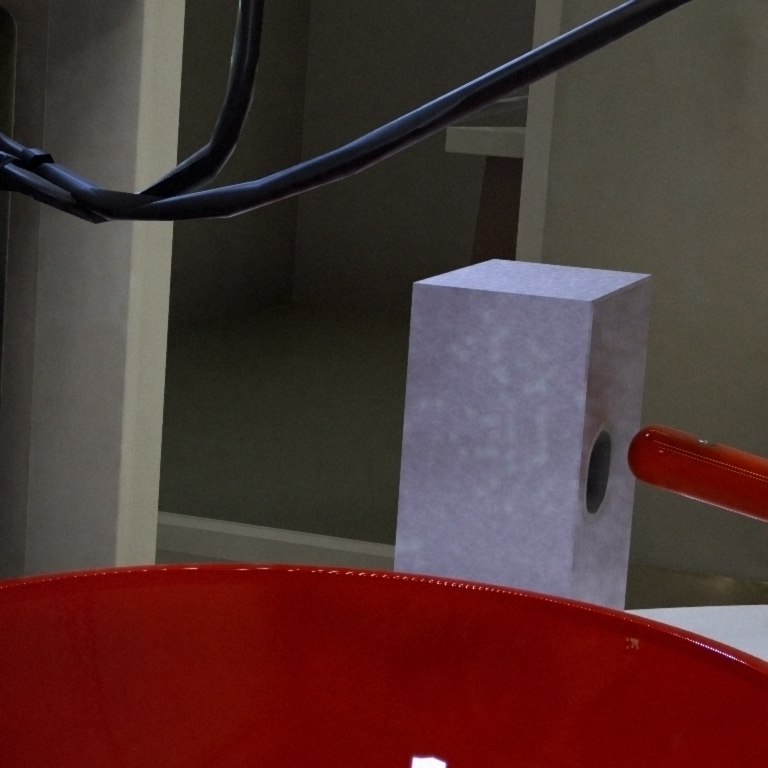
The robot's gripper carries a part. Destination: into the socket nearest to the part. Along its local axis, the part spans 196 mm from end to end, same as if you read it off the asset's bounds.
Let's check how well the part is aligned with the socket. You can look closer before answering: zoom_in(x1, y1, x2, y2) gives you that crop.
zoom_in(478, 270, 768, 560)
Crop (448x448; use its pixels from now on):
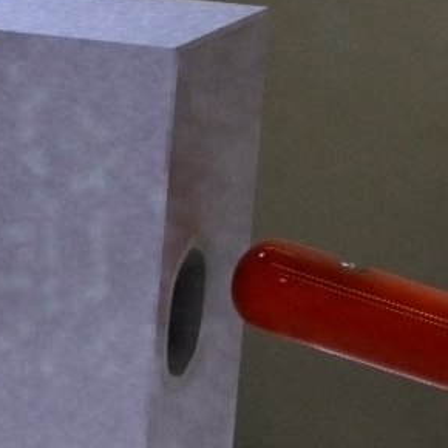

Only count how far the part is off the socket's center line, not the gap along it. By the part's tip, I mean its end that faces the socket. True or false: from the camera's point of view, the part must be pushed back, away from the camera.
False

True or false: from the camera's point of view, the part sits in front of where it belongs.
False

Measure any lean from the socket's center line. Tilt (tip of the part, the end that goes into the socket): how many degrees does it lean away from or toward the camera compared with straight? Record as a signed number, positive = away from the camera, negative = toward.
-4°

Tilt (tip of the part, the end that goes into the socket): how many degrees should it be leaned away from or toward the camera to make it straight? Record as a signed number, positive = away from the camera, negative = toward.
4°

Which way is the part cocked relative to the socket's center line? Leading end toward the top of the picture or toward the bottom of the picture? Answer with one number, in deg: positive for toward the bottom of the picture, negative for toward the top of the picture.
-11

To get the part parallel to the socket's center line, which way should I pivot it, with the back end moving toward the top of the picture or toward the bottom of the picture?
Up

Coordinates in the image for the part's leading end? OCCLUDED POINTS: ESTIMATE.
(234, 271)

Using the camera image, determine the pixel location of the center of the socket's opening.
(186, 312)

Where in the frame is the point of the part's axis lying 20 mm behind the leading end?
(362, 314)

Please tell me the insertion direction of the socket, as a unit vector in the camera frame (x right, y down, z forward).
[-0.94, -0.11, 0.31]

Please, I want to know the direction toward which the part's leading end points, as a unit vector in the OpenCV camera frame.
[-0.92, -0.31, 0.25]

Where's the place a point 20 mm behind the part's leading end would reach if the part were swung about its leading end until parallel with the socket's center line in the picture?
(367, 287)

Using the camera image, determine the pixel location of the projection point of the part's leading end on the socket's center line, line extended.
(221, 317)

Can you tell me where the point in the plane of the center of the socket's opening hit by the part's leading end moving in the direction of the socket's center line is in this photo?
(199, 266)
